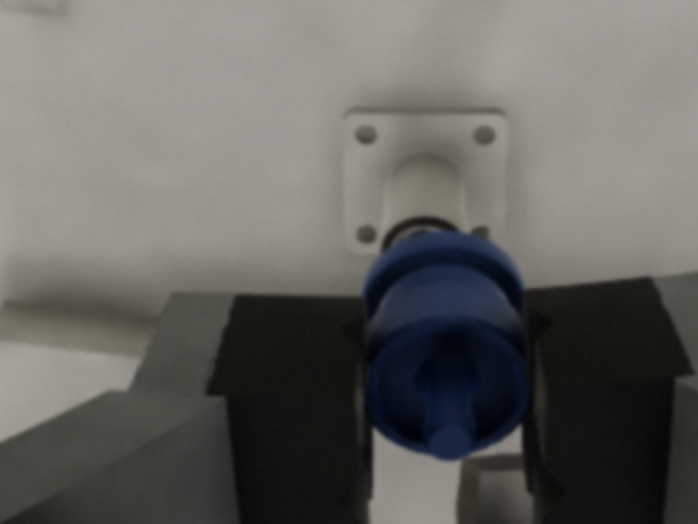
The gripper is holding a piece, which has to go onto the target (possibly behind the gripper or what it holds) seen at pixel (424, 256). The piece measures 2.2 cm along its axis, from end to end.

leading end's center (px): (442, 300)
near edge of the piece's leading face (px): (442, 227)
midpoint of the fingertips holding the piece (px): (445, 356)
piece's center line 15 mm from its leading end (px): (447, 390)

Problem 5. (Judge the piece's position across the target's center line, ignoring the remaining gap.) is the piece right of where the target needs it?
yes

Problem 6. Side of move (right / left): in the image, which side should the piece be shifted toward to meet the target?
Left

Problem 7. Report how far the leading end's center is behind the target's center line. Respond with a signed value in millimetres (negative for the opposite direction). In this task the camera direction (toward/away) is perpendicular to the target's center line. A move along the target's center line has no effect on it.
-1.4

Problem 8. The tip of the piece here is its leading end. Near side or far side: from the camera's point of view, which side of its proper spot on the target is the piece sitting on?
Near side

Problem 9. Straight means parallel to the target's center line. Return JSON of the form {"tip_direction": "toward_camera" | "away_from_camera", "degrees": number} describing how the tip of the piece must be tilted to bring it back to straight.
{"tip_direction": "toward_camera", "degrees": 4}

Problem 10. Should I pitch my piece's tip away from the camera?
No.

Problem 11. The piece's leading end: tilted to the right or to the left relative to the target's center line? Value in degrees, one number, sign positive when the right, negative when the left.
-1
